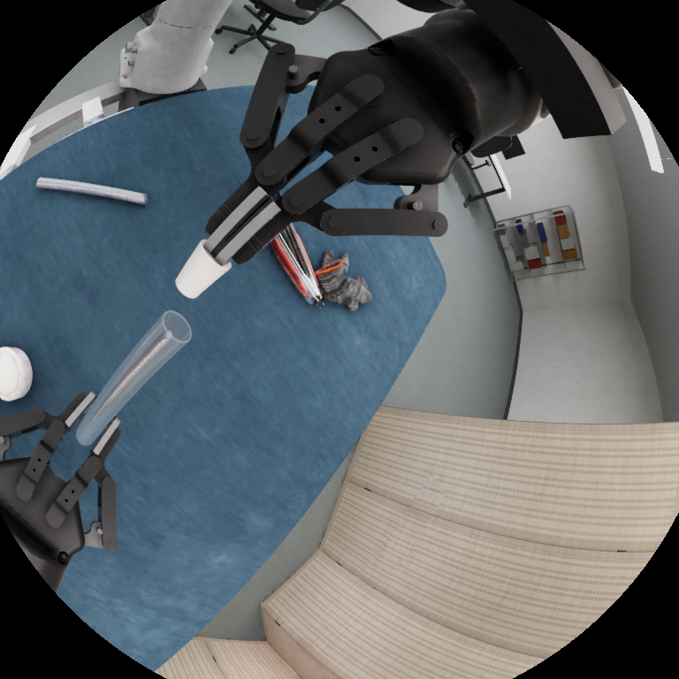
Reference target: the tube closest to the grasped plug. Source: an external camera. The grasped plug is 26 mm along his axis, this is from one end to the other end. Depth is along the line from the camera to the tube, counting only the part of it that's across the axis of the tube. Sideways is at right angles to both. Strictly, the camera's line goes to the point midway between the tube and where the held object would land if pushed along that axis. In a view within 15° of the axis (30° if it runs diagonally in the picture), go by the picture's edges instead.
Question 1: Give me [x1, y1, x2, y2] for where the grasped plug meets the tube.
[80, 220, 230, 370]
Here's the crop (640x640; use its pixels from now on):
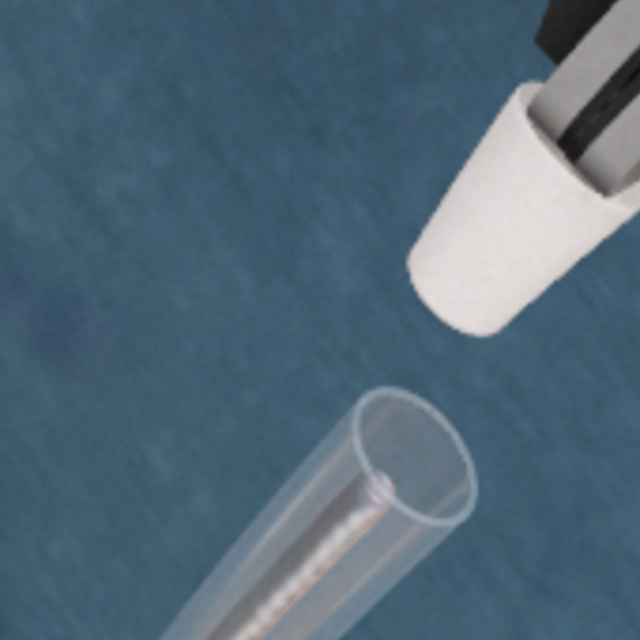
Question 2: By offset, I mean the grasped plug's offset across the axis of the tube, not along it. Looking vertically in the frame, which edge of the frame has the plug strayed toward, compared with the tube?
The top edge
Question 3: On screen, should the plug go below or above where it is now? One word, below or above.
below
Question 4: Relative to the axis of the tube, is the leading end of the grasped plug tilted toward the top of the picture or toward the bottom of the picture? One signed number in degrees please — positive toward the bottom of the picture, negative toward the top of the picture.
4.9
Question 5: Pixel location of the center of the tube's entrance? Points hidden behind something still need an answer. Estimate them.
(417, 453)
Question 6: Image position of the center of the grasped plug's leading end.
(453, 292)
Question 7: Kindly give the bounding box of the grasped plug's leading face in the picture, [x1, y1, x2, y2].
[404, 247, 500, 339]
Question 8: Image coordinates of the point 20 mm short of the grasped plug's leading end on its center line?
(551, 178)
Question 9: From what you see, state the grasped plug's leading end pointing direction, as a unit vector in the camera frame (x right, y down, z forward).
[-0.78, 0.59, 0.20]
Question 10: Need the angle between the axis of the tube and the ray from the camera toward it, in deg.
53.1°
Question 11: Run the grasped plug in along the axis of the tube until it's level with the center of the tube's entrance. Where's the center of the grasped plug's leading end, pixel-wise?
(376, 372)
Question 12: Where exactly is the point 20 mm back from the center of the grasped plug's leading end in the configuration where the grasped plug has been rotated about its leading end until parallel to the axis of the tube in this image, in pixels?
(559, 189)
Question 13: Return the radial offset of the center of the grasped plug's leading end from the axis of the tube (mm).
12.6 mm
